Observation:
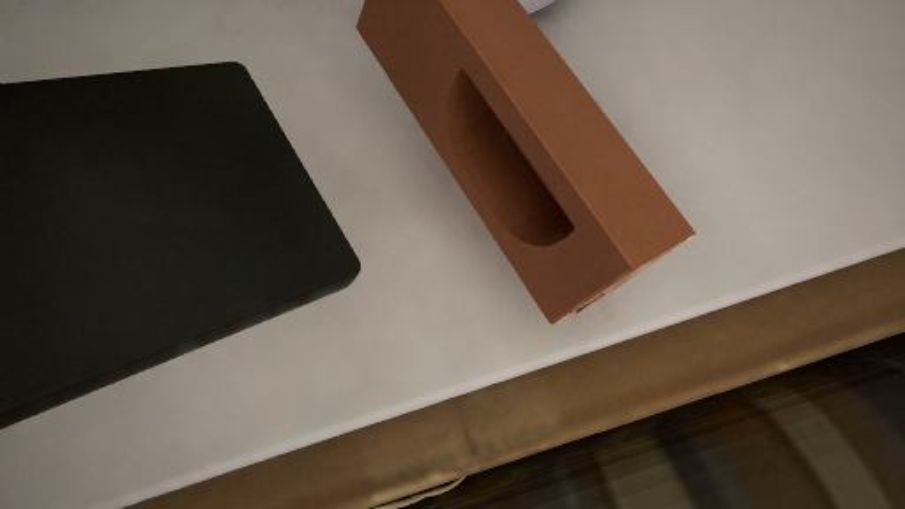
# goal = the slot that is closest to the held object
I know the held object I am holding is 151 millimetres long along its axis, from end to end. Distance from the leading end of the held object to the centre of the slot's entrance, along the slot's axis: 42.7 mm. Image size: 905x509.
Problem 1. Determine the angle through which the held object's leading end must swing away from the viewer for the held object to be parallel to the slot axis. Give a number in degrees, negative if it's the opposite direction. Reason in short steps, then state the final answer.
If it were straight, the held object would be seen about 67° from end-on
It's seen about 68° from end-on
Its back end leans 68 - 67 = 1° away from the viewer, so its leading end points toward the viewer
Final answer: 1

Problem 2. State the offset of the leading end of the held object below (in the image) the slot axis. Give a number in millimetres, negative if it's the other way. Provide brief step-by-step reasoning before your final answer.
Leading end at (292, 185), slot at (496, 168)
Gap along the axis ≈ 42.7 mm
Pushed straight in, it lands at (490, 138)
Its miss has a component of 30.9 px toward the top of the picture
Scale that way ≈ 5.05 px/mm
Offset = 30.9 / 5.05 = 6.1 mm
Final answer: -6.1

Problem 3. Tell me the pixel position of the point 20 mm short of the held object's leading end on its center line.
(148, 222)

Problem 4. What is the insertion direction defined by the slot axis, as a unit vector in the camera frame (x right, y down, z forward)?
[0.74, -0.30, 0.60]

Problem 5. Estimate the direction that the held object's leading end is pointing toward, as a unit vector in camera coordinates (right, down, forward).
[0.75, -0.32, 0.59]
